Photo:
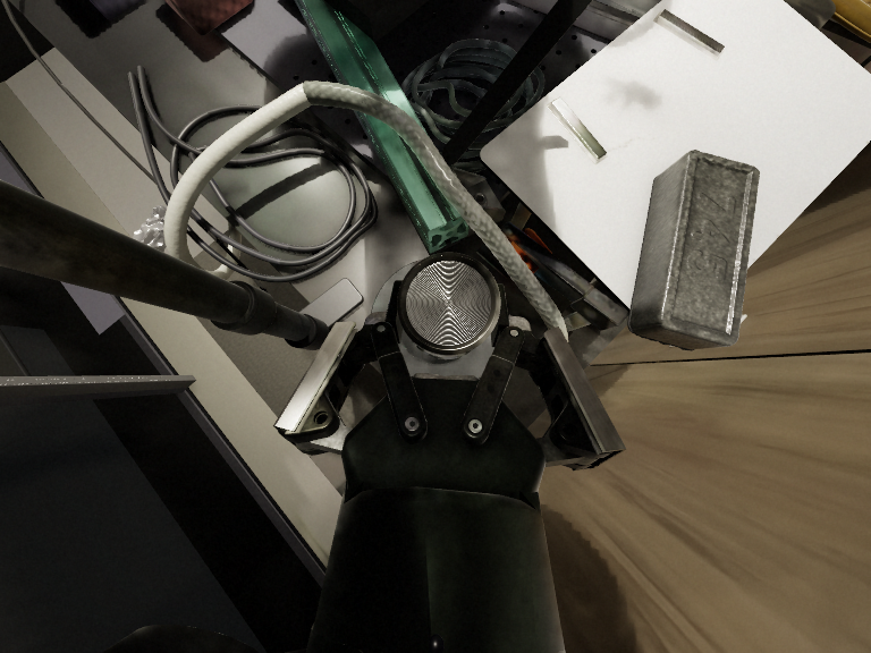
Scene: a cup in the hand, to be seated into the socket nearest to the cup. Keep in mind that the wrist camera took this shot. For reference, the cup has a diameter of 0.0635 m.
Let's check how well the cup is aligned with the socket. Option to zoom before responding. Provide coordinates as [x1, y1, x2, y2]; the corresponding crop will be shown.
[320, 210, 530, 420]
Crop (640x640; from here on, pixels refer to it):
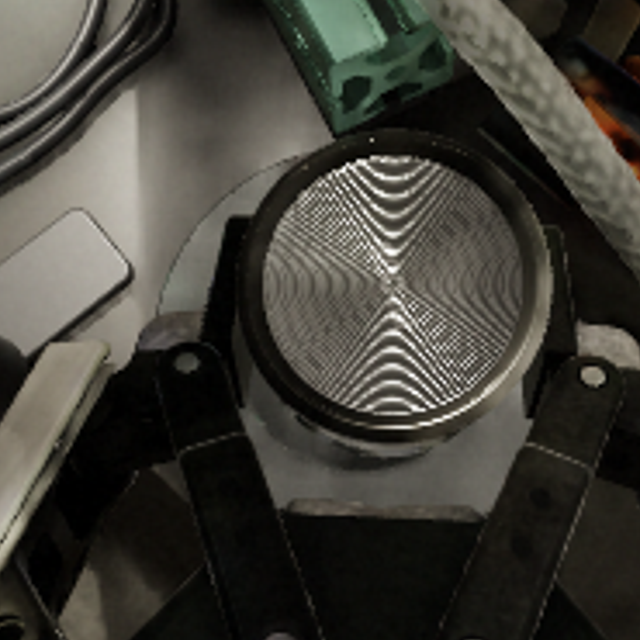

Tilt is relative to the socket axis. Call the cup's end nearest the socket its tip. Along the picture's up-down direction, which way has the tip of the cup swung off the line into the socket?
Upward

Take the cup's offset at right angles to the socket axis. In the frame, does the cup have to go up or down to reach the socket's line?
It has to go down in the frame.

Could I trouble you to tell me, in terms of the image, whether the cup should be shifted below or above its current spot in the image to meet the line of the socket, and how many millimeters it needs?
Below, 2 mm

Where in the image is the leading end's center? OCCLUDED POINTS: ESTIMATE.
(385, 331)

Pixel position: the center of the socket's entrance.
(359, 342)

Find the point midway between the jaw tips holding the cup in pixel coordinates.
(390, 234)

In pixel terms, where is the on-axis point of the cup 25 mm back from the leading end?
(387, 318)

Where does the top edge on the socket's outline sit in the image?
(359, 219)

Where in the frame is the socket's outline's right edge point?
(488, 342)

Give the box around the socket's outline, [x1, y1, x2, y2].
[232, 220, 486, 470]

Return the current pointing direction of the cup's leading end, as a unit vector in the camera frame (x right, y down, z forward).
[0.02, 0.09, 1.00]

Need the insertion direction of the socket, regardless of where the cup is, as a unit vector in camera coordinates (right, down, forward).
[0.01, 0.16, 0.99]

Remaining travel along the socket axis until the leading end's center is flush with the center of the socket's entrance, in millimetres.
Unclear from nearly end-on: probably 0 to 22 mm. A look from the side would help.

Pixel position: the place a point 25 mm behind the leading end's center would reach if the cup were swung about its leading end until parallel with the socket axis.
(388, 310)

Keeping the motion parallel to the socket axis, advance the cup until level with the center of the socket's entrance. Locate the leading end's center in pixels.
(385, 334)

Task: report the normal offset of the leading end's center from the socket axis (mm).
7
